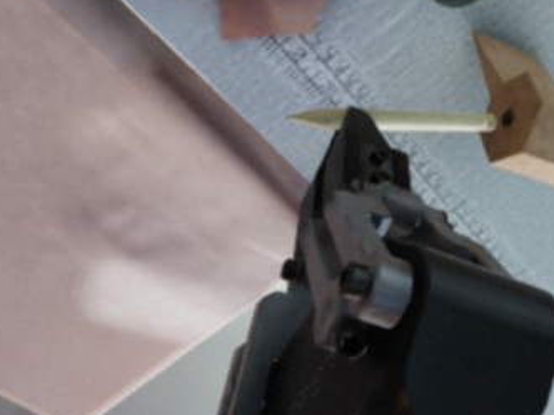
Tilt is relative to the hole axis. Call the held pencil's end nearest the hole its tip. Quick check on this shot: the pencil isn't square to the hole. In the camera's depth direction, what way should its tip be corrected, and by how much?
Toward the camera, 24.6°
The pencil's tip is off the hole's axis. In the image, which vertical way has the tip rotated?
Up
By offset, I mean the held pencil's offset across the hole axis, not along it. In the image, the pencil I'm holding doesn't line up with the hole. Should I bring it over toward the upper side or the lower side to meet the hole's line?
upper
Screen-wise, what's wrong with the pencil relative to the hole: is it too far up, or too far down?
It's too far down on the screen.
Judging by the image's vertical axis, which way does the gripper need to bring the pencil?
Up
